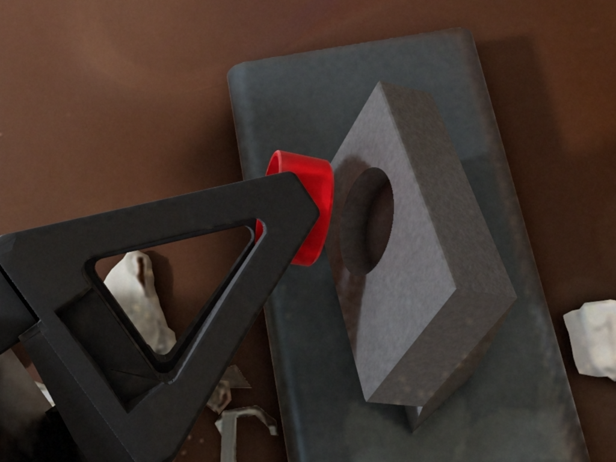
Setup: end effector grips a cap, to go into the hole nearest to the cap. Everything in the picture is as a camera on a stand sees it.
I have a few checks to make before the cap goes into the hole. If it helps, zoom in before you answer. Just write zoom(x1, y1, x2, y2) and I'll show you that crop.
zoom(260, 90, 450, 280)
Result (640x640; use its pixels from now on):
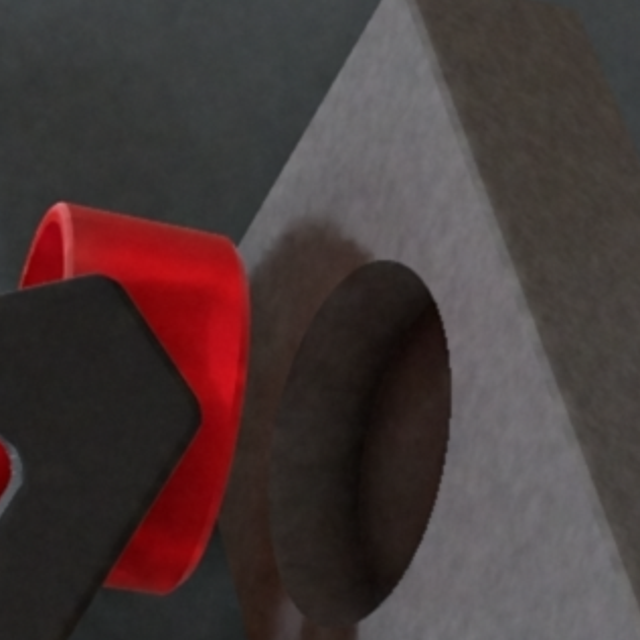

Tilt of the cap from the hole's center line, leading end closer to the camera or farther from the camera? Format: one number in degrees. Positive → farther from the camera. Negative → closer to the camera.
-13
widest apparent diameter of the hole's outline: 373 px
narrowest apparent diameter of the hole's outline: 174 px
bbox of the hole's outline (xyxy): [268, 259, 451, 628]
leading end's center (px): (202, 417)

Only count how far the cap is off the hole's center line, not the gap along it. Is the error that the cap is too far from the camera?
Yes
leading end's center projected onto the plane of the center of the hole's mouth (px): (330, 439)
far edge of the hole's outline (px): (274, 429)
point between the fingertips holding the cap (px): (133, 360)
